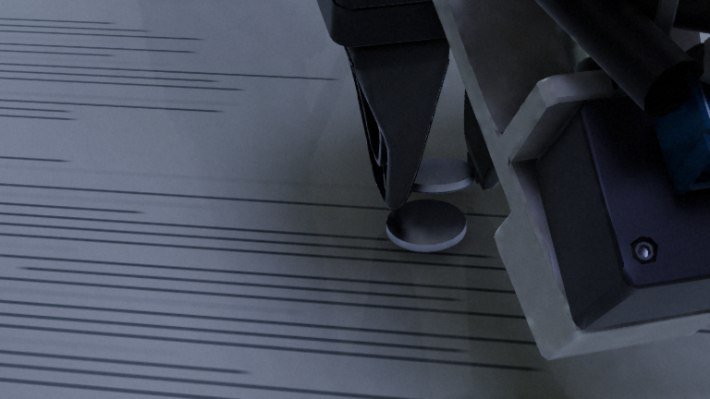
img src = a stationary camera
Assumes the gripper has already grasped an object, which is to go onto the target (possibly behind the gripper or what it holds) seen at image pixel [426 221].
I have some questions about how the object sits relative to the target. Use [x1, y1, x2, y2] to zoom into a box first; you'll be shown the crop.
[320, 100, 480, 260]
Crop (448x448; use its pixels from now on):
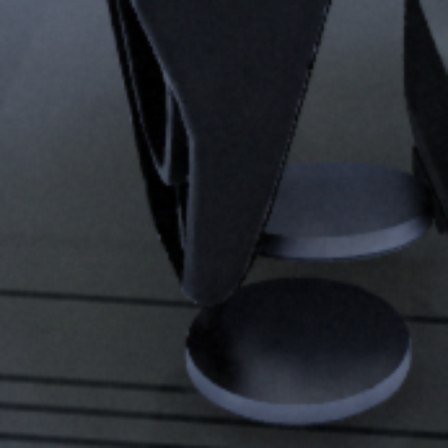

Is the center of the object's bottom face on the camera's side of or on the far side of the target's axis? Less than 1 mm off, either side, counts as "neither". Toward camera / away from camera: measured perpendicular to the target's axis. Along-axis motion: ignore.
Far side

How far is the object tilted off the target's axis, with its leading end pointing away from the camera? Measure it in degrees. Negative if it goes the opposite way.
-13

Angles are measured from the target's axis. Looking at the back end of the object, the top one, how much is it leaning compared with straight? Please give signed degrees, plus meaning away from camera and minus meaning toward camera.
+13°

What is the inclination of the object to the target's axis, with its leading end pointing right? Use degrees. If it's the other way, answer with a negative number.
1
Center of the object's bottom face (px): (323, 230)
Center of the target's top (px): (297, 338)
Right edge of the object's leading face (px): (433, 227)
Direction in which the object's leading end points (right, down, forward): [0.05, 0.93, 0.37]
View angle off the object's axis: 69°
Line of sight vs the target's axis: 54°
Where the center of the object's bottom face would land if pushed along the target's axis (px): (324, 263)
